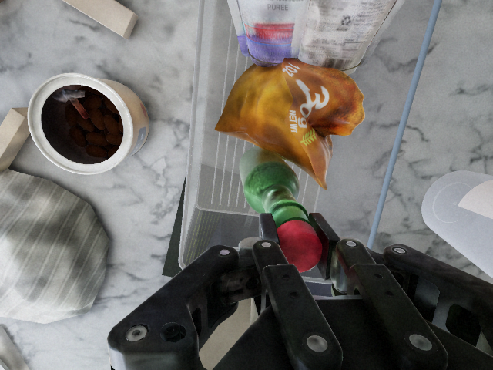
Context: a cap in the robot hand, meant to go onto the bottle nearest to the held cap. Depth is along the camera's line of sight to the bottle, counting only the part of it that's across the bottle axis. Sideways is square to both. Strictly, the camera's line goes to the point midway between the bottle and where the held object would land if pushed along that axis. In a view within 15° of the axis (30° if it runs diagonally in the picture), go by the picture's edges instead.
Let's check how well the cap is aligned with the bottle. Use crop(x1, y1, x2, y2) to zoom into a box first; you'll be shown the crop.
crop(230, 190, 330, 290)
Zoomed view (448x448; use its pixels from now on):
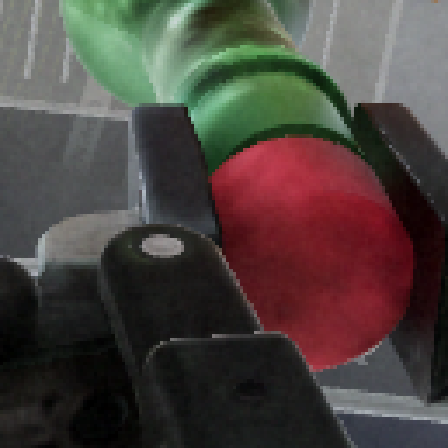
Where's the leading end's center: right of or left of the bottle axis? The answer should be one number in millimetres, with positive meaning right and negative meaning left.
-1.6
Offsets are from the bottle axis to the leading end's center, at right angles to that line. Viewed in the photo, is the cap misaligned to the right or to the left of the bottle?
Left
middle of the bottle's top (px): (291, 202)
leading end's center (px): (287, 223)
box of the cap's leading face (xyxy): [189, 135, 385, 306]
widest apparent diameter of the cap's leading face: 200 px
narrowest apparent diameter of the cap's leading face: 166 px
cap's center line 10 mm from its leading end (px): (306, 269)
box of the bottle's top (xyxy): [206, 123, 376, 278]
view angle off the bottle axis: 29°
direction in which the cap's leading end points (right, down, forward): [-0.06, -0.35, 0.93]
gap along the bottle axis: 3.2 mm
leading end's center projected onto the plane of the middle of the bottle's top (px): (281, 211)
